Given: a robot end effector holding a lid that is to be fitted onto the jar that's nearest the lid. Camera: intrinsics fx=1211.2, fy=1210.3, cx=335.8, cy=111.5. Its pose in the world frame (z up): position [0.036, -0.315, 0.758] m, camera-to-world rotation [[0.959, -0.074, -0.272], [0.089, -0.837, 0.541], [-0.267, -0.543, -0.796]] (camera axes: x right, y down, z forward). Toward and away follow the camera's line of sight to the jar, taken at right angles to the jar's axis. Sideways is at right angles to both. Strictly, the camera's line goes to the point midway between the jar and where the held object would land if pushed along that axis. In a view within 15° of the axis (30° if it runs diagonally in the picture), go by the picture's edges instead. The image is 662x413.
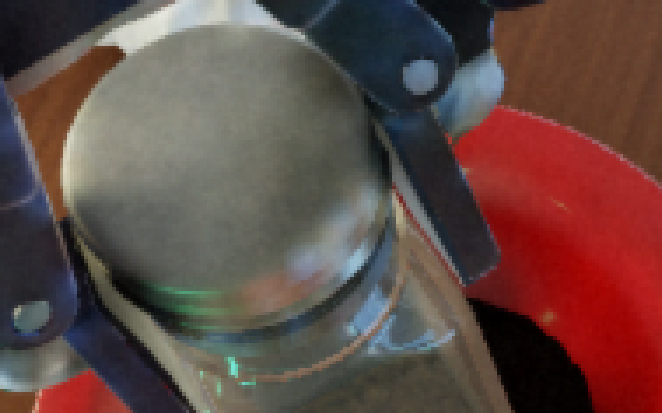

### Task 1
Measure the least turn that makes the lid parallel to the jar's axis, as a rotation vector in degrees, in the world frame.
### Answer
[-3, -2, 0]

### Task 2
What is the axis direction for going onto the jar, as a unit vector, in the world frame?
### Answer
[0.00, 0.00, -1.00]

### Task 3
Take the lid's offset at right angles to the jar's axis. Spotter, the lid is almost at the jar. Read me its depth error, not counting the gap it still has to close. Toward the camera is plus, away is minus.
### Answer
-3.5 mm

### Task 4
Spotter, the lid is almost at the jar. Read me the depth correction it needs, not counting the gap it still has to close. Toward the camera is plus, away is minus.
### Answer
+3.5 mm

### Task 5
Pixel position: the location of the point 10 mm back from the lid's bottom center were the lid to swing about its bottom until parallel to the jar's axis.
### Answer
(210, 153)

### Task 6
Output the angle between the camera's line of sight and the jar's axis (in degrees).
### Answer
35.4

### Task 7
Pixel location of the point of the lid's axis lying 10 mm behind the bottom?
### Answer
(212, 156)

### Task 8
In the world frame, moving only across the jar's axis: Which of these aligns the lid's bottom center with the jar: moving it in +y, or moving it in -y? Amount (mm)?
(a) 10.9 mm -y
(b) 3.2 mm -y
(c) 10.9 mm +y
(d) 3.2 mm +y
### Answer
b

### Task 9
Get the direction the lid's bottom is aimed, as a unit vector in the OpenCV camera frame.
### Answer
[0.24, 0.50, 0.83]

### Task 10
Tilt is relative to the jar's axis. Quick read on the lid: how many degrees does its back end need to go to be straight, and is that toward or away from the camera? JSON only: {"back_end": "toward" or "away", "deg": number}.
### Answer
{"back_end": "away", "deg": 3.8}

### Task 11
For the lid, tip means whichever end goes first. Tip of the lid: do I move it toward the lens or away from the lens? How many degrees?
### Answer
Toward the lens, 3.8°

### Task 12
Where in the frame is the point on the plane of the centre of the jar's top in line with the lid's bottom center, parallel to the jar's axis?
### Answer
(238, 193)

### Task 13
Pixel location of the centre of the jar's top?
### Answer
(245, 211)

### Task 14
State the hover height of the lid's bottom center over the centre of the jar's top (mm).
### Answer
1.6

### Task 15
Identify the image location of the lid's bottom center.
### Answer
(234, 188)

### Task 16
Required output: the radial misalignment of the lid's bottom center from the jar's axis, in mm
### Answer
3.6
